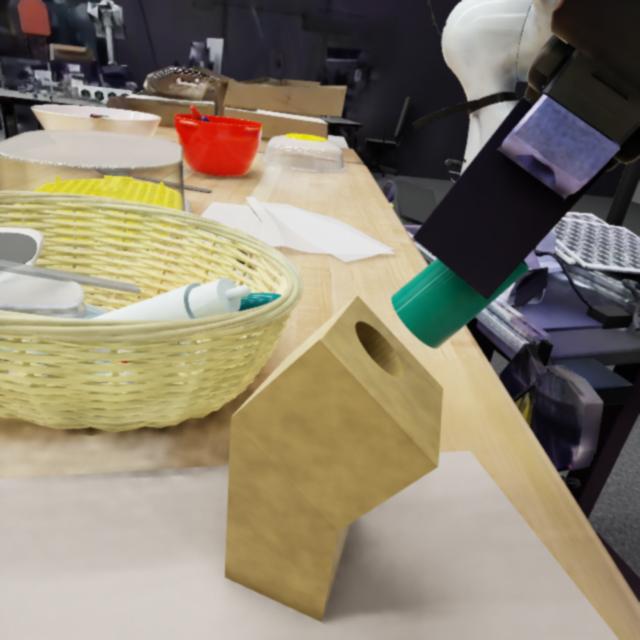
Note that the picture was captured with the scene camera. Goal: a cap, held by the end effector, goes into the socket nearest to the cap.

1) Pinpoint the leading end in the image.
(415, 321)

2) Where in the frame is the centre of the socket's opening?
(379, 348)

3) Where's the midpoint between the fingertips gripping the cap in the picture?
(456, 261)

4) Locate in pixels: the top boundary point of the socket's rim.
(357, 321)

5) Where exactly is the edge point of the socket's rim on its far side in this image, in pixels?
(388, 341)

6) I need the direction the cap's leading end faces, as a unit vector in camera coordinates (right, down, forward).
[-0.65, 0.62, 0.44]

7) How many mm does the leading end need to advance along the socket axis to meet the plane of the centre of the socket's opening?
13 mm

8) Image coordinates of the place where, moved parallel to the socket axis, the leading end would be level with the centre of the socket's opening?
(380, 349)

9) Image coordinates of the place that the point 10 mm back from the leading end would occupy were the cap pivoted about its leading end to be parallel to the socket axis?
(444, 297)

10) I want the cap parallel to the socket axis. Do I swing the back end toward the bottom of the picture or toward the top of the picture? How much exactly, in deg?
1° down

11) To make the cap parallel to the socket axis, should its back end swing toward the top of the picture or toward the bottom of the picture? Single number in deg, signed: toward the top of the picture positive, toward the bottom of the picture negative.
-1

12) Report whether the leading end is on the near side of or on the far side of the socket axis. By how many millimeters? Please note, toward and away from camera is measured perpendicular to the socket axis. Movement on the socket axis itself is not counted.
0 mm

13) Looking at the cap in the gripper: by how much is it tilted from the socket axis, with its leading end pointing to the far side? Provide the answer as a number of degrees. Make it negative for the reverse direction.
4

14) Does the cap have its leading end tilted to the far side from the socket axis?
yes
